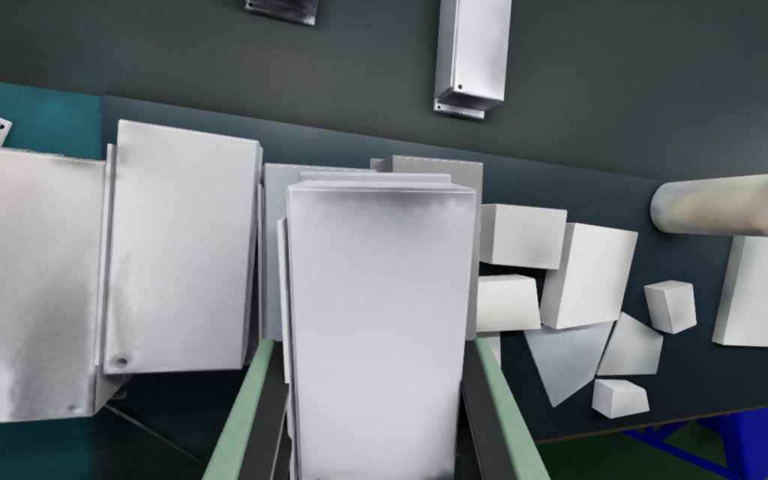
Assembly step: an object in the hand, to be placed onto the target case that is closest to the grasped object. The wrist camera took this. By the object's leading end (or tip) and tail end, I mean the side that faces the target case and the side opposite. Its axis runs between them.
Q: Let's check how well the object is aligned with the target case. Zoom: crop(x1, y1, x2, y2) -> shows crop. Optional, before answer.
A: crop(90, 10, 560, 480)
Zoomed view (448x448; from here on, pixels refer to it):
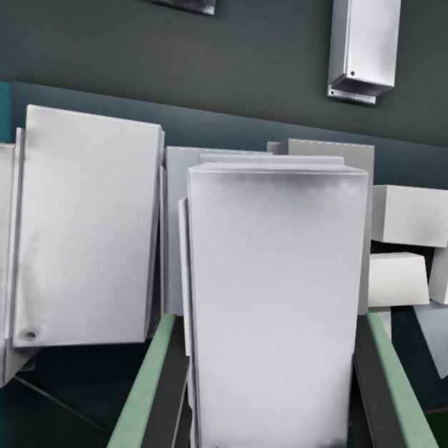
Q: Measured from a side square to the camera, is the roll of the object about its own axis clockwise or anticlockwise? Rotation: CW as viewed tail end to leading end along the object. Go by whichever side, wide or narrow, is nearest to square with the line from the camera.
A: clockwise
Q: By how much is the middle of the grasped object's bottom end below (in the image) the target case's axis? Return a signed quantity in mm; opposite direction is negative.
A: 11.6
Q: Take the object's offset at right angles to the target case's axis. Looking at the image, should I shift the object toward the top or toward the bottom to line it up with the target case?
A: Shift it toward the top of the image.
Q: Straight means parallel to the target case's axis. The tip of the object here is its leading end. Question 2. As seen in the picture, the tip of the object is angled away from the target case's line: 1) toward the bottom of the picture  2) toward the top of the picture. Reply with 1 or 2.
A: 2
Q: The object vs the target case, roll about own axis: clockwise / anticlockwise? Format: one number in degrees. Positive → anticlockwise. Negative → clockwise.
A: 1
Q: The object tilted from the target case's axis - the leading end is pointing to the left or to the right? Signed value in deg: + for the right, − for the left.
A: 14
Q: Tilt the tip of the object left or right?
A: Left
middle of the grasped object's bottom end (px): (270, 293)
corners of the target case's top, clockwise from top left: (157, 145), (274, 151), (271, 348), (160, 362)
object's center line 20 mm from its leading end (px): (271, 319)
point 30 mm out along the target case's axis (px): (227, 267)
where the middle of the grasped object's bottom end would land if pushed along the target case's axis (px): (253, 275)
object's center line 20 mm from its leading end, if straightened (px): (285, 310)
